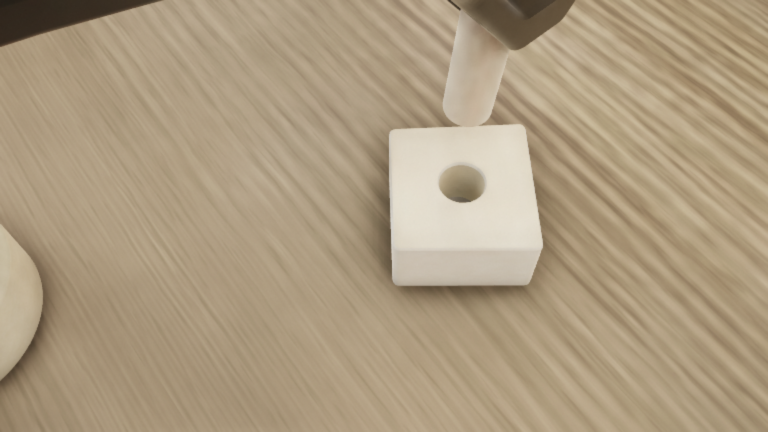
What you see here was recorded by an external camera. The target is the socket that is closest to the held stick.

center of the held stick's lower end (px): (466, 107)
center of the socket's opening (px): (462, 181)
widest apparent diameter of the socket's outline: 48 px
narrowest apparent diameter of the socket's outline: 39 px
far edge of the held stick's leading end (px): (469, 88)
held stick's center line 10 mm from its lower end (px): (475, 72)
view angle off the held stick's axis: 38°
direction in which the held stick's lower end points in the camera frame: [-0.05, 0.48, 0.88]
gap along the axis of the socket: 18.4 mm
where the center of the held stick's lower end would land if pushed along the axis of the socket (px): (458, 166)

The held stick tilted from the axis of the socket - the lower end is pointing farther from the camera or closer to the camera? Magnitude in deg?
2° farther

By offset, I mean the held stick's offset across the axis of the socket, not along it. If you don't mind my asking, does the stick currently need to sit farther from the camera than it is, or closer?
closer

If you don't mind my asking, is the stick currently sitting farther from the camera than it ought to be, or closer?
farther

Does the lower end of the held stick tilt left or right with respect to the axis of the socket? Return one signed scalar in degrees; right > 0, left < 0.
-4

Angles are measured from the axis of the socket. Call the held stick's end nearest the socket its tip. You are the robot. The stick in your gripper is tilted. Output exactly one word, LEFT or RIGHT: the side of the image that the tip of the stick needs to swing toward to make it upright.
RIGHT
